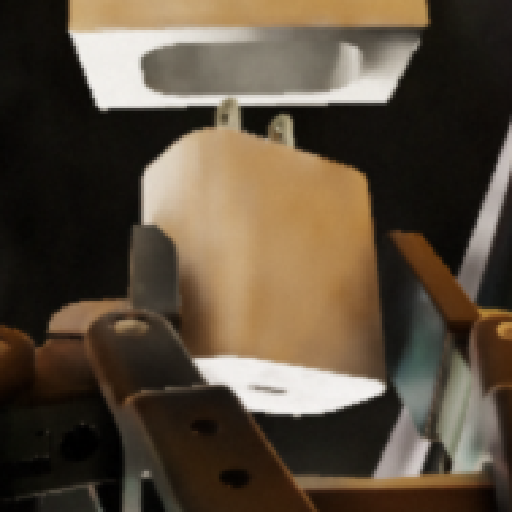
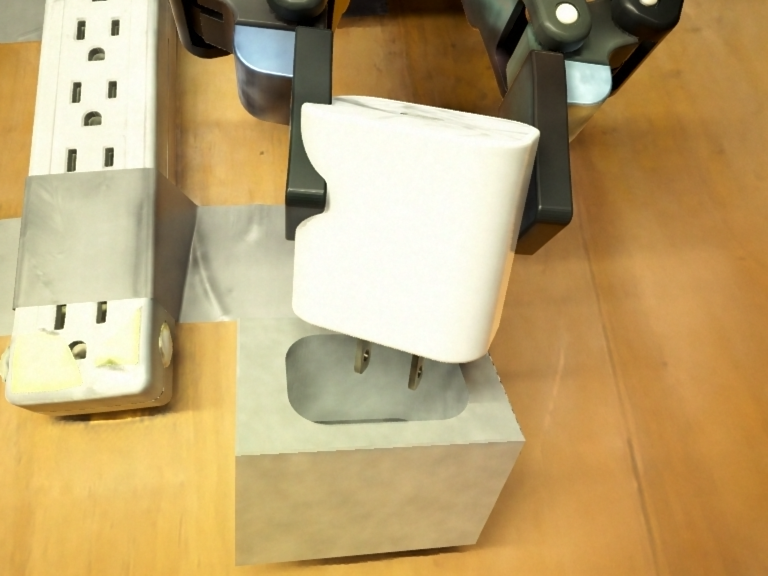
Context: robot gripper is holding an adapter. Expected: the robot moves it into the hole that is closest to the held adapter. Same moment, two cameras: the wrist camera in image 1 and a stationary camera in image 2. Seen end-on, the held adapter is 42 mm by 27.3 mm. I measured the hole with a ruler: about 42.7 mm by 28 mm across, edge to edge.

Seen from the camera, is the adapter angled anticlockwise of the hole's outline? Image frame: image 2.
No
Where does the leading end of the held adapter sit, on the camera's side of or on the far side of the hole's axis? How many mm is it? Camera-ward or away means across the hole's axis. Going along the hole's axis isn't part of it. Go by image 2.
camera's side, 5.9 mm
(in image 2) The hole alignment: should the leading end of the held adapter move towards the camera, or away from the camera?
away
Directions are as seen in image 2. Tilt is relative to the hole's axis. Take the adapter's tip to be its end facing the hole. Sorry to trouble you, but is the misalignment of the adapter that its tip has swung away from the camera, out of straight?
No
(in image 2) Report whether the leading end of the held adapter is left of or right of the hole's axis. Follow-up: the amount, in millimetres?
right, 2.6 mm
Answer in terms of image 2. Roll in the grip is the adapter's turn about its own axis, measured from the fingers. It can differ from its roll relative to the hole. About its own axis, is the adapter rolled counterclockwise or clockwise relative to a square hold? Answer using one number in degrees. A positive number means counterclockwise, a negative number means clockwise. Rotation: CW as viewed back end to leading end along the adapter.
-26.4
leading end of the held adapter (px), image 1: (253,109)
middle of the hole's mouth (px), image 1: (250,70)
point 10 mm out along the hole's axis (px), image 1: (253,118)
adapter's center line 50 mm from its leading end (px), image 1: (264,348)
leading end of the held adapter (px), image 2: (387,378)
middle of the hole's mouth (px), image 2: (377,374)
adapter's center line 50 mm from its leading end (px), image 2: (416,157)
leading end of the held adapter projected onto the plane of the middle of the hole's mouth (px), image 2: (383,395)
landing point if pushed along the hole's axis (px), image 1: (252,82)
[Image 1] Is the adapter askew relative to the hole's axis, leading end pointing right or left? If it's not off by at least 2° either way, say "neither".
neither
